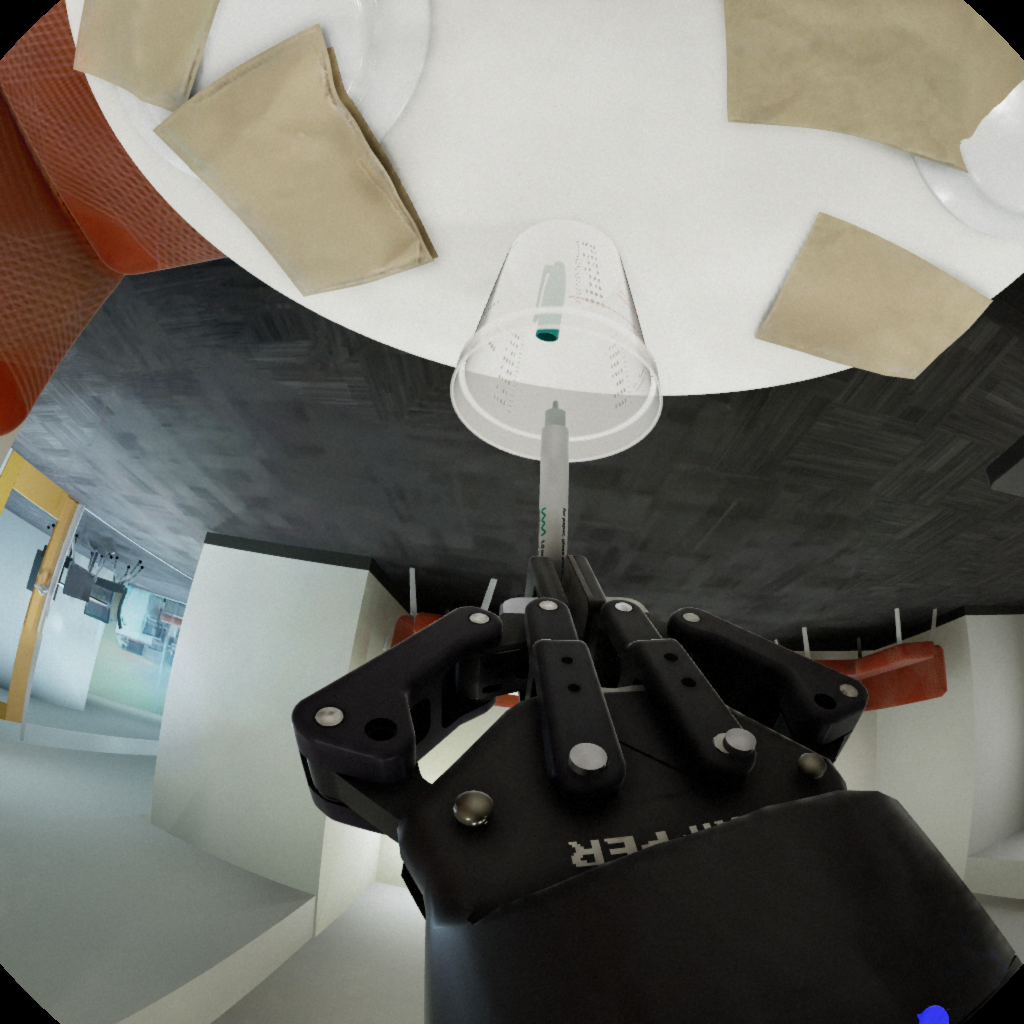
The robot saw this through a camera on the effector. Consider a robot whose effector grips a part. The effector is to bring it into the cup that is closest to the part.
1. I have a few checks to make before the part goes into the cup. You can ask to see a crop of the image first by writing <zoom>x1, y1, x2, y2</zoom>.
<zoom>450, 150, 800, 500</zoom>
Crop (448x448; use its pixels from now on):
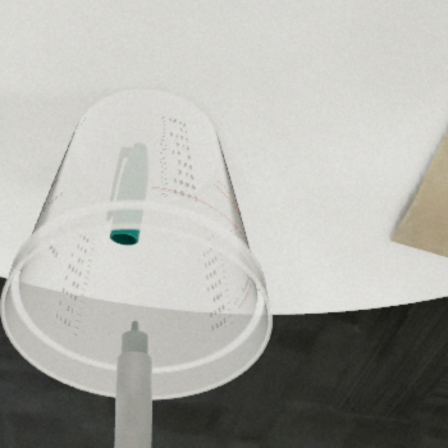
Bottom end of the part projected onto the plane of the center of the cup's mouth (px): (135, 320)
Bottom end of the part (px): (135, 321)
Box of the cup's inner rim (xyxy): [4, 229, 267, 398]
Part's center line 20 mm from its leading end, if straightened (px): (131, 369)
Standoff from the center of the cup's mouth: 0.4 mm
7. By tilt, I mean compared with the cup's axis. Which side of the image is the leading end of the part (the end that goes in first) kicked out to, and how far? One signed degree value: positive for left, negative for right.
2.8°
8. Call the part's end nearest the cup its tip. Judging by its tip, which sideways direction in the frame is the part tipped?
Left
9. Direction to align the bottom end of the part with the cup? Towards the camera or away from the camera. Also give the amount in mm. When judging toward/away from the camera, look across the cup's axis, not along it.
4.2 mm away
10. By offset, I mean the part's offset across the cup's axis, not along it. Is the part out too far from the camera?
No
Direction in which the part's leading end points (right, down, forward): [0.05, -0.94, 0.33]
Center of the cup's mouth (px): (135, 328)
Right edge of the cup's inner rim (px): (265, 339)
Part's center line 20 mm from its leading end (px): (134, 372)
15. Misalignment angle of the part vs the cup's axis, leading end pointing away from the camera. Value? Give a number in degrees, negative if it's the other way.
-6.3
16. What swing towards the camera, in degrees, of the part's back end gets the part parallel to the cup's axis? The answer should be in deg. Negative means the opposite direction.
6.3
